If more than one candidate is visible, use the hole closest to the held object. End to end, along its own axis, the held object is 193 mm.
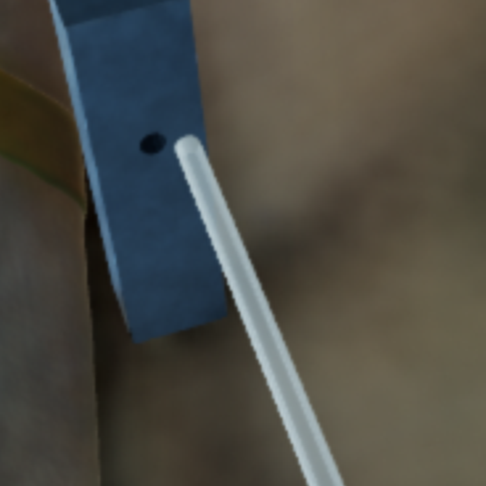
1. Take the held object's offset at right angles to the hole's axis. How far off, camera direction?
3.6 mm too close to the camera.

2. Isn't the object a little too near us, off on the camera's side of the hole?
Yes

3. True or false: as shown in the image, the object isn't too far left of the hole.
True

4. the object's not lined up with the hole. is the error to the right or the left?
to the right

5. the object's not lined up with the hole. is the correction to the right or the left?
to the left
